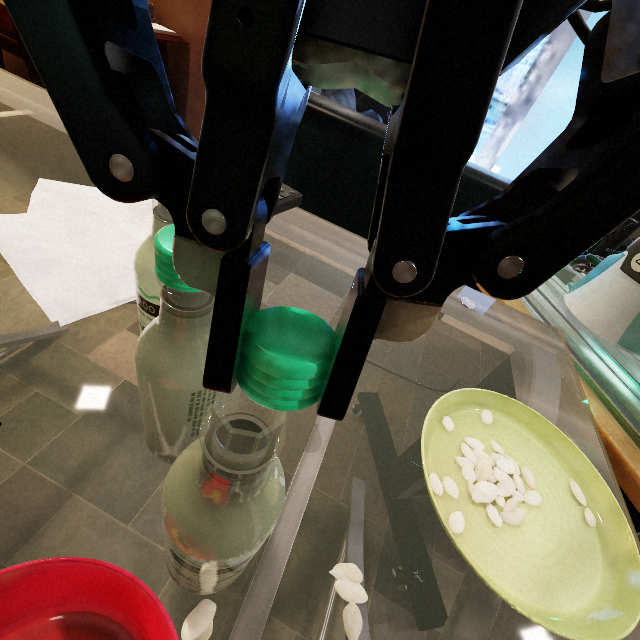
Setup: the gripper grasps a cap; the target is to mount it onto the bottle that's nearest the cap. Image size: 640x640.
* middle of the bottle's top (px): [252, 402]
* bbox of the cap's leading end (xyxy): [235, 347, 325, 413]
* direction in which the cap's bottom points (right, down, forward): [-0.23, 0.81, 0.54]
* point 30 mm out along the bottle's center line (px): [274, 327]
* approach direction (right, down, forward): [-0.29, 0.69, 0.66]
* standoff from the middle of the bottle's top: 2.7 mm
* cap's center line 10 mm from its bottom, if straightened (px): [290, 355]
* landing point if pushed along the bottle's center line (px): [279, 382]
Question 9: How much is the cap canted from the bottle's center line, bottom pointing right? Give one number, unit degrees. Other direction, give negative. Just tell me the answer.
+4.7
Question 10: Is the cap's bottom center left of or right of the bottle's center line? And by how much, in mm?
5.5 mm right
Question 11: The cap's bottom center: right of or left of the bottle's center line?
right
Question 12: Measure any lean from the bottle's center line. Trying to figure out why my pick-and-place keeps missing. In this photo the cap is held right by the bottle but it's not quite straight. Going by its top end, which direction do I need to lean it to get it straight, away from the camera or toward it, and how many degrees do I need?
Toward the camera, 8.9°
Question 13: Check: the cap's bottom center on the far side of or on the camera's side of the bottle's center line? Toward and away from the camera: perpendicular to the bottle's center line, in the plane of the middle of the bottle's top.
far side
